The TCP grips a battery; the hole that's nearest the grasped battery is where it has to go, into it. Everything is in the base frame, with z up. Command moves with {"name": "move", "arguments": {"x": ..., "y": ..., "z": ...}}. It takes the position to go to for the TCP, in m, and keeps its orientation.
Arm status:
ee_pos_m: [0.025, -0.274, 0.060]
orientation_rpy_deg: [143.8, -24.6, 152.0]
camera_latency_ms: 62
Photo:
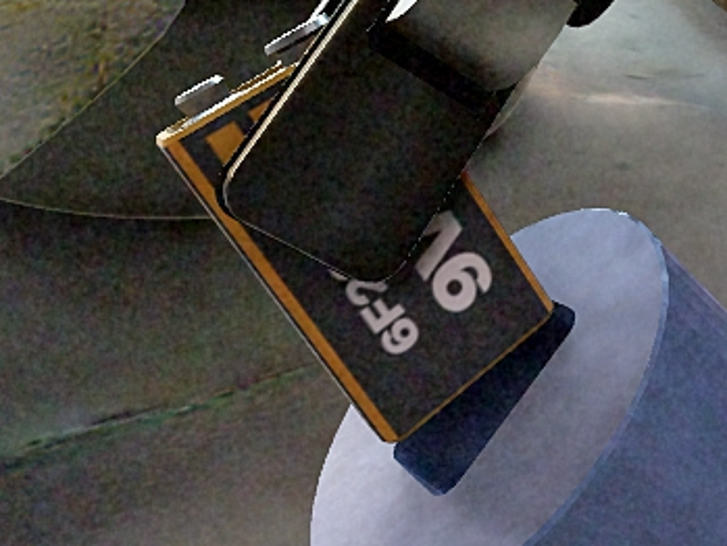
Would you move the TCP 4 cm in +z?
{"name": "move", "arguments": {"x": 0.025, "y": -0.274, "z": 0.100}}

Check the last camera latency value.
62 ms
